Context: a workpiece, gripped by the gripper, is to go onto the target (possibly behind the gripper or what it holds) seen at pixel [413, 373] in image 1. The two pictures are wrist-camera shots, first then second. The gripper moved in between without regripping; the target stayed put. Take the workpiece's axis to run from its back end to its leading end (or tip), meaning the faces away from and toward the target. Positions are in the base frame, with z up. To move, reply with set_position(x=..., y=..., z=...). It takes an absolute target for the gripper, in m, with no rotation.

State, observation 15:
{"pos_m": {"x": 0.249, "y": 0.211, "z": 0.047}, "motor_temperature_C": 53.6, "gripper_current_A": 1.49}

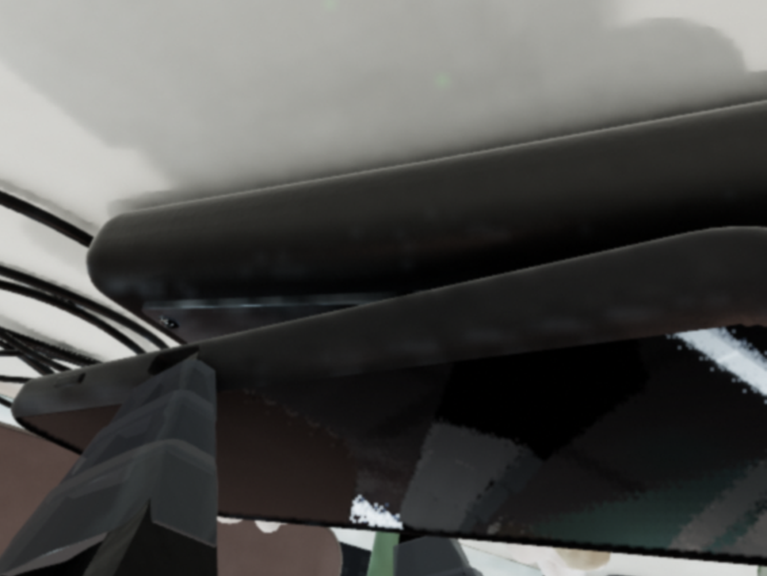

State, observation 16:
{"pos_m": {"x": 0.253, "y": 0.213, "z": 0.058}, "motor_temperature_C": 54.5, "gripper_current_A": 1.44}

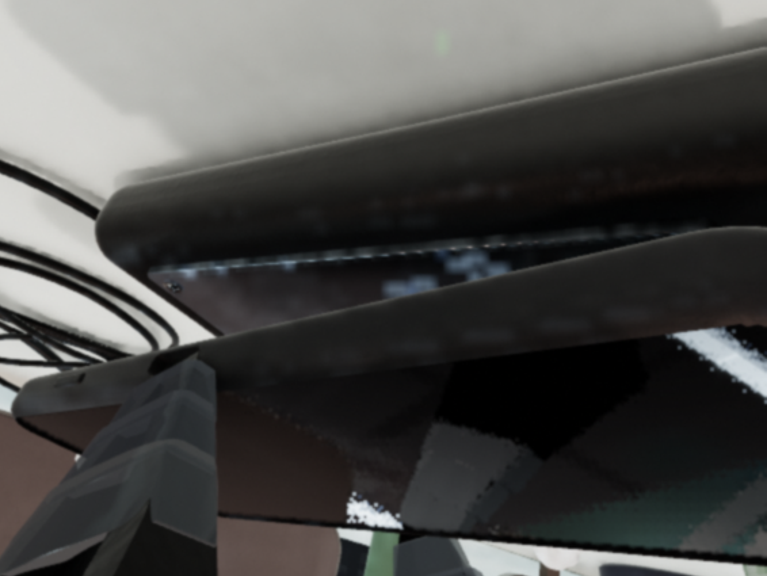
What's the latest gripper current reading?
1.44 A
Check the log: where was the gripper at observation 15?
{"x": 0.249, "y": 0.211, "z": 0.047}
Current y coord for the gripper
0.213 m
